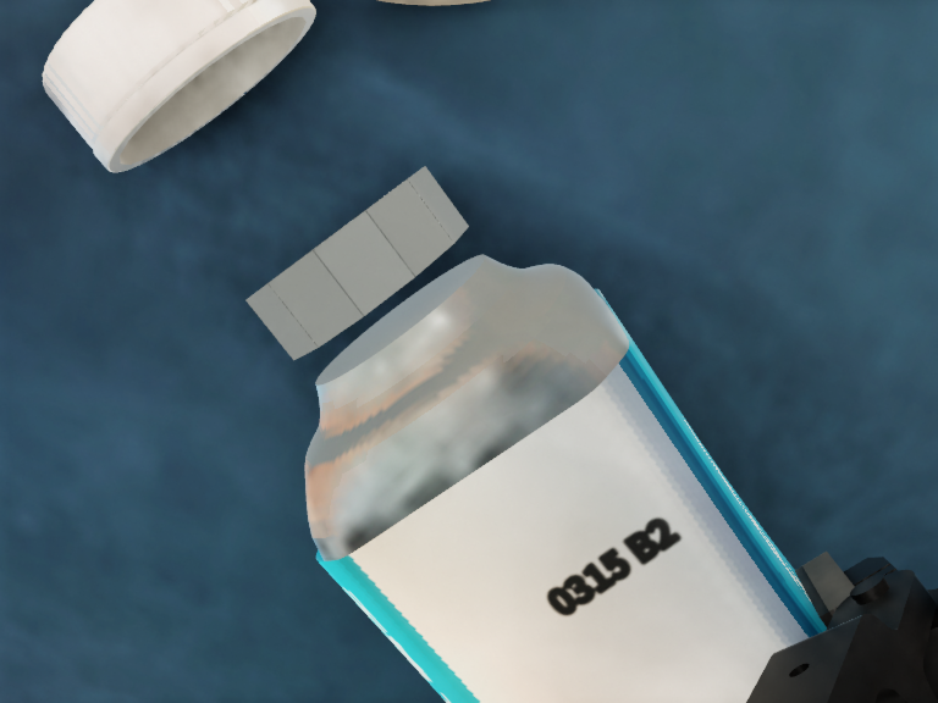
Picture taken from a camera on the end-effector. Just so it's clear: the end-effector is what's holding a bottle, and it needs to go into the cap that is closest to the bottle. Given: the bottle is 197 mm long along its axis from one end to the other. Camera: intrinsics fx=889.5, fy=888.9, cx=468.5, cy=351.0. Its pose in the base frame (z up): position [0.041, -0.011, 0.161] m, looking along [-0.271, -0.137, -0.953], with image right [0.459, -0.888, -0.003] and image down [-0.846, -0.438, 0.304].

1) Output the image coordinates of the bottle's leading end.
(334, 232)
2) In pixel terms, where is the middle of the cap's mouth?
(214, 91)
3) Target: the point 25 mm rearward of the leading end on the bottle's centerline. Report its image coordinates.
(434, 361)
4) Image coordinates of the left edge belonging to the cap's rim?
(122, 164)
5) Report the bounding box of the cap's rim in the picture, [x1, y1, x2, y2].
[119, 16, 304, 164]
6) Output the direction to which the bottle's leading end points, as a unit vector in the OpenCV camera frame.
[-0.59, -0.78, -0.20]
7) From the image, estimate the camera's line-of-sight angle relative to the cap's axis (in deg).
80
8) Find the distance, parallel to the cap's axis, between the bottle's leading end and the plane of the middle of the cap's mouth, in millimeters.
27.2 mm
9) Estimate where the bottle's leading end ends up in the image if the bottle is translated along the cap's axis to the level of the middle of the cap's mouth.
(213, 82)
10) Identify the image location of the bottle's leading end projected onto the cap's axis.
(330, 234)
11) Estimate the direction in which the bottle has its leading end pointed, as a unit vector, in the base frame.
[0.44, 0.90, -0.05]
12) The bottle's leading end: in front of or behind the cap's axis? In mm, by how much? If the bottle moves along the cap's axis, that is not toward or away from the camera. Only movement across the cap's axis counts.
6.5 mm in front
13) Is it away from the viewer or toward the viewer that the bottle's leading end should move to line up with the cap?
Away
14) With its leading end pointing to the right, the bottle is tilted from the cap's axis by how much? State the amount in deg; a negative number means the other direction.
1
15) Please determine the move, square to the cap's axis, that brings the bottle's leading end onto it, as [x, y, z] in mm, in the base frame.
[-2.0, 0.8, -6.1]
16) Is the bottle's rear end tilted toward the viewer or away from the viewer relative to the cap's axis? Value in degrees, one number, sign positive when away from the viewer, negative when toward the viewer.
-1
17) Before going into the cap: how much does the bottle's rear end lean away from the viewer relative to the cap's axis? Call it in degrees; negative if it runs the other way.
-1
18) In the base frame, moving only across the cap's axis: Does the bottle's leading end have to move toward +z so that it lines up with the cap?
No
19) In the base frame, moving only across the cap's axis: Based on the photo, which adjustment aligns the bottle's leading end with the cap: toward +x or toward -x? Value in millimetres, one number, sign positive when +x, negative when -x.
-2.0
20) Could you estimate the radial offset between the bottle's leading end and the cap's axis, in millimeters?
6.5
